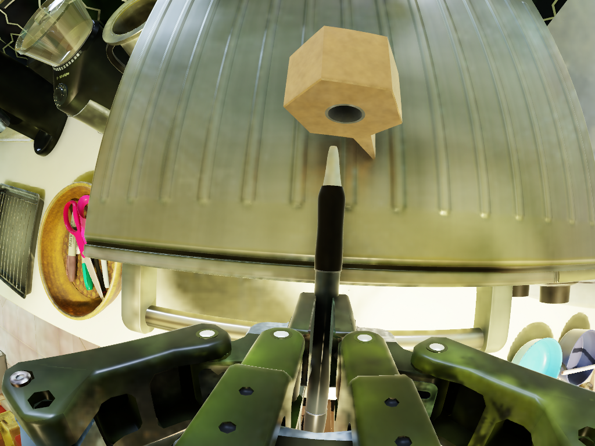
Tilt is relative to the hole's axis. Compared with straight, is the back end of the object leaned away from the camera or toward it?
Away from the camera
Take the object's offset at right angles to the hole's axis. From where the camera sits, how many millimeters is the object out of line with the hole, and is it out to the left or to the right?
4.2 mm, to the left
